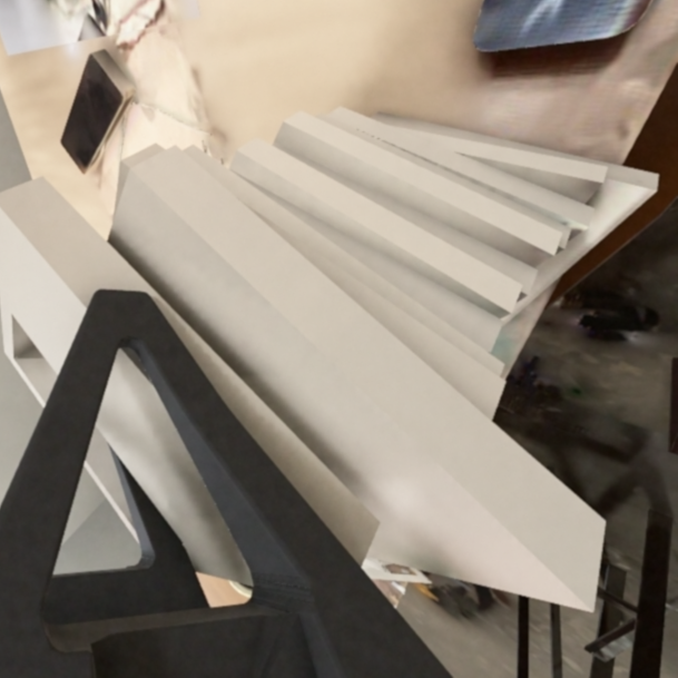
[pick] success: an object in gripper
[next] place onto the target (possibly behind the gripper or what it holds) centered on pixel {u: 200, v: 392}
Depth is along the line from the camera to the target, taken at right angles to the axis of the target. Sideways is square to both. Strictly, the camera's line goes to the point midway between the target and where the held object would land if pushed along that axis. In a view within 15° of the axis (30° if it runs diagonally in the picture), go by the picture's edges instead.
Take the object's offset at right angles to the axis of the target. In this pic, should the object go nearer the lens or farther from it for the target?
Nearer
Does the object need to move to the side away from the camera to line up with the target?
No
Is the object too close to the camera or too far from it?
Too far
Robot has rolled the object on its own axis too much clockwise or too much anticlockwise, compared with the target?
anticlockwise
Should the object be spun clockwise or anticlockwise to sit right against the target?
clockwise
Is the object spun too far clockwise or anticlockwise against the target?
anticlockwise
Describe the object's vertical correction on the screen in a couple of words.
Move it down
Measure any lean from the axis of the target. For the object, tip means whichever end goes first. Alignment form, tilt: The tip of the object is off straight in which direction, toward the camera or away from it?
The tip is off straight by 4° away from the camera.
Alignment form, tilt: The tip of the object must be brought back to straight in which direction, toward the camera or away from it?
The tip must be brought back 4° toward the camera.
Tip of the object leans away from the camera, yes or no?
Yes
